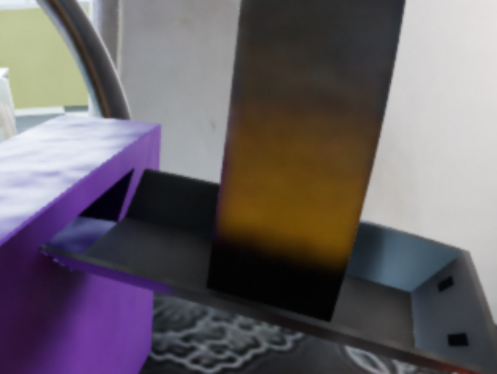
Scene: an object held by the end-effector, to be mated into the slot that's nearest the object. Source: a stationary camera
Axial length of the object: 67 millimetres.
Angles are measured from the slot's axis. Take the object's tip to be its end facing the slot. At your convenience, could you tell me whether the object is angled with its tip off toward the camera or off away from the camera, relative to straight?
Away
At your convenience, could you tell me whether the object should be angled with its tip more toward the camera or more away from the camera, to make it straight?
Toward
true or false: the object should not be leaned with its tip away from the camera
true
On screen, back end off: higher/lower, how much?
Lower, 4°
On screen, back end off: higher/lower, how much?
Lower, 4°
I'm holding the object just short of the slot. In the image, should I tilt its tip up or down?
Down
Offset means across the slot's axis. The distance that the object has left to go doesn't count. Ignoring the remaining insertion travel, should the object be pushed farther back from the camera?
Yes.
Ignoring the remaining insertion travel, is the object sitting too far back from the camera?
No.
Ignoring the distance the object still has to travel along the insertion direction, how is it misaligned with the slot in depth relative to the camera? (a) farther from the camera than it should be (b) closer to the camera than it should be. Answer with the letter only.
b
